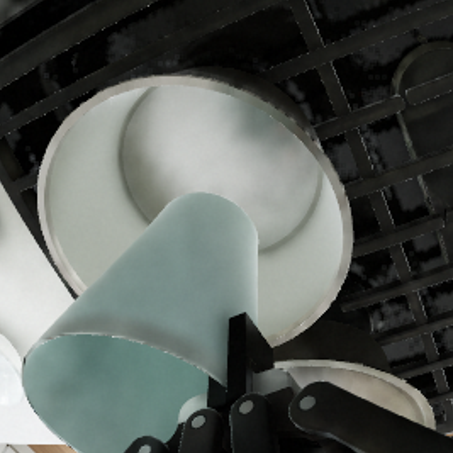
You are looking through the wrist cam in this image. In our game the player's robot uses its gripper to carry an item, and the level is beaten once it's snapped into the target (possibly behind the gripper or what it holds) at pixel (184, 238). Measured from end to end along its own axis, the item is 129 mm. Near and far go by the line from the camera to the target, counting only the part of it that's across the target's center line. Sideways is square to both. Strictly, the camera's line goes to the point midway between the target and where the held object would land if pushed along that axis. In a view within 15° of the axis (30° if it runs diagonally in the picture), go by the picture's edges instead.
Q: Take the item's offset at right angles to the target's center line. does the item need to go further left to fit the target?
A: yes
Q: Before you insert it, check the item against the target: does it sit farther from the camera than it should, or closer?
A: Closer
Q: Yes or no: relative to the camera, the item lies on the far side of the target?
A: No
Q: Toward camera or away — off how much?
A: 11.4 mm toward the camera.
